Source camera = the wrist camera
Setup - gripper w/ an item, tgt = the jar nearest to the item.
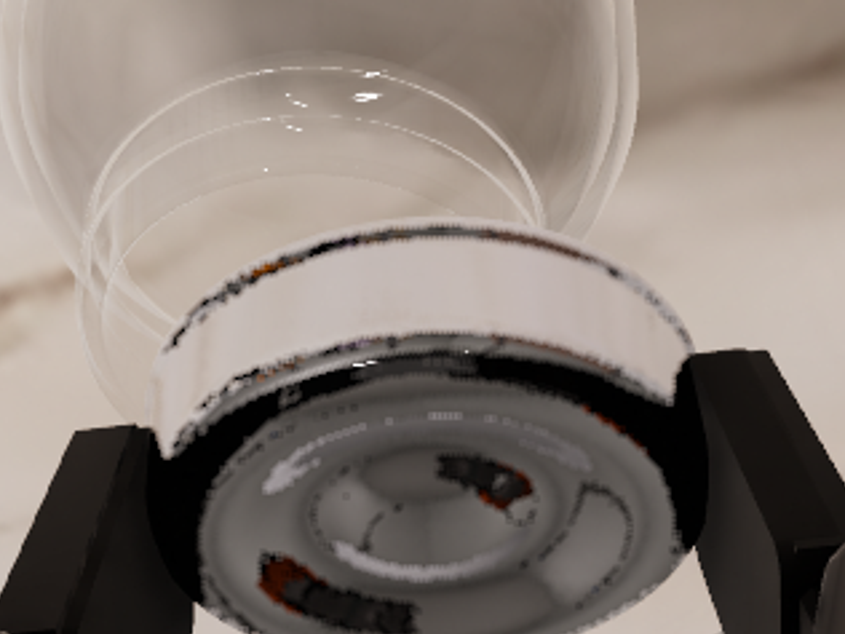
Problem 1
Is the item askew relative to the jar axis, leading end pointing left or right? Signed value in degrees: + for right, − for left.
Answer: -1
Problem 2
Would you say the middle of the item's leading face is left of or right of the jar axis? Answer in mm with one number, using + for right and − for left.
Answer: 10.4
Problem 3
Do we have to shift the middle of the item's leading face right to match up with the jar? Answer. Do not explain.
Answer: No
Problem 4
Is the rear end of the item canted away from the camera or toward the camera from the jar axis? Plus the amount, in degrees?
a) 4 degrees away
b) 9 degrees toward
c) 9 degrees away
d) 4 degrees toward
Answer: a
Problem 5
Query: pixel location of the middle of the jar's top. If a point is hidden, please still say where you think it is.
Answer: x=315, y=348
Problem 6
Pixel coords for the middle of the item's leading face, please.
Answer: x=422, y=413
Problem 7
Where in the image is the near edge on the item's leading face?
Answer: x=429, y=212
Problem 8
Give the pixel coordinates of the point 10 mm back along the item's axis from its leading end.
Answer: x=428, y=498
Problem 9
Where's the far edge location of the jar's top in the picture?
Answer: x=323, y=498
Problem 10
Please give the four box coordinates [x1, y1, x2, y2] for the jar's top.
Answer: [82, 163, 548, 494]
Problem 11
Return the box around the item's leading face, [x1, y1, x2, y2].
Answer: [145, 212, 697, 562]
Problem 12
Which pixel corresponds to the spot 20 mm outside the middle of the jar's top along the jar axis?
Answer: x=312, y=503
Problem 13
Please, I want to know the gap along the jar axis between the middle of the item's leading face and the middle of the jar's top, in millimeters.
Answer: 9.7 mm
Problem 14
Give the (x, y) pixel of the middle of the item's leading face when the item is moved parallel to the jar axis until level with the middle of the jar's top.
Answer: x=418, y=341
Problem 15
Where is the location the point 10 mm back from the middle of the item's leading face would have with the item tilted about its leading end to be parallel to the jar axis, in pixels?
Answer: x=426, y=494
